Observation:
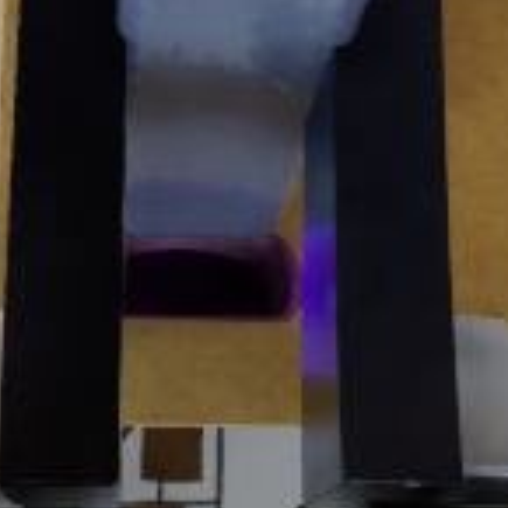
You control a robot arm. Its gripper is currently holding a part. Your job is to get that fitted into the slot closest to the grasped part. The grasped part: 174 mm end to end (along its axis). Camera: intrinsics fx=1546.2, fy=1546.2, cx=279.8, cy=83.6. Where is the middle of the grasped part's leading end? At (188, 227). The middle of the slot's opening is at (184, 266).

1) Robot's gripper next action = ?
Swing the part's rear end 5.5 degrees down in the image, pivoting on its leading end. Move the part 4.1 mm down in the image. Then slide it straight in.
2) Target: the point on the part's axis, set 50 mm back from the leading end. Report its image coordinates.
(215, 90)
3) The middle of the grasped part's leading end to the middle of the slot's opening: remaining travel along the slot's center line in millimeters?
Hard to tell from nearly end-on: roughly 0 to 11 mm. A side view would settle it.
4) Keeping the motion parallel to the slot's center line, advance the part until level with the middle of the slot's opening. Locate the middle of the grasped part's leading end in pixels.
(188, 229)
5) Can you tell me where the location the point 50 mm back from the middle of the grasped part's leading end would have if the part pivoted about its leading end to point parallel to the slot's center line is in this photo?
(205, 149)
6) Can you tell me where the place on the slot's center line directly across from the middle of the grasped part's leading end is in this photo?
(185, 264)
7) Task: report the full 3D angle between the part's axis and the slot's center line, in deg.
5.6 degrees
